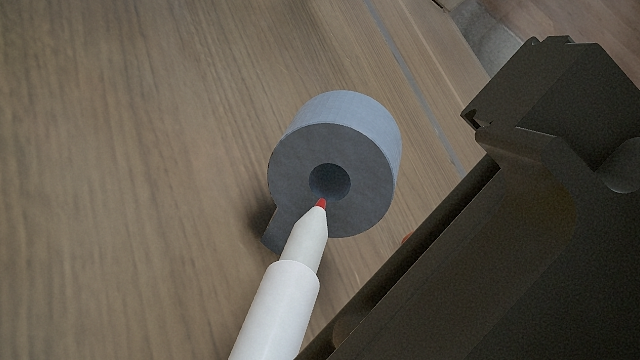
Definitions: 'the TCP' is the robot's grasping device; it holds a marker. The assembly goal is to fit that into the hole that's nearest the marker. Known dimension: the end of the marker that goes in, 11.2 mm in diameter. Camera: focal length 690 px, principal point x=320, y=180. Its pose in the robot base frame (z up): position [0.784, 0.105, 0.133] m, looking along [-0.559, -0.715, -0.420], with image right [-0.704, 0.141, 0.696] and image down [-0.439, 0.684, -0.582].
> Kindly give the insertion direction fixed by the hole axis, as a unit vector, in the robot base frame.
[-0.44, -0.90, 0.00]
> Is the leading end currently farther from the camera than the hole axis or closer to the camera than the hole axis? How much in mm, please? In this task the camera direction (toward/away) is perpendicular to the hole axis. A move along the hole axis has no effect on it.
0.3 mm farther
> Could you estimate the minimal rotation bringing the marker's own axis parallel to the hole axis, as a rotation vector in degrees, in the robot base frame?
[8, -4, -5]
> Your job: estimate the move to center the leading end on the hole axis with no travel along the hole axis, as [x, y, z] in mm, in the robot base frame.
[0.1, 0.0, 0.3]
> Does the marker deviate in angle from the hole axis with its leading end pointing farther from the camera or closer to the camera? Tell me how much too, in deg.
11° closer
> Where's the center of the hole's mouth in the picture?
x=329, y=182
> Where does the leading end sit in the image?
x=322, y=199
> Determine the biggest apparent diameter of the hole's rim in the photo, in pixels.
43
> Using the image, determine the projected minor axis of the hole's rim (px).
38
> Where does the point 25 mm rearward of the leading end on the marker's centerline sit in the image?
x=304, y=249
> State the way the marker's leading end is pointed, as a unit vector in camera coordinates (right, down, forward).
[0.23, -0.57, 0.79]
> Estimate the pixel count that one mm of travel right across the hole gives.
2.9
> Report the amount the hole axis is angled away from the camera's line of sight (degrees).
27
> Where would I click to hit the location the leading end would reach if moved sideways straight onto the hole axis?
x=323, y=198
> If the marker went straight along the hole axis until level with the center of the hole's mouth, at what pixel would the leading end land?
x=329, y=183
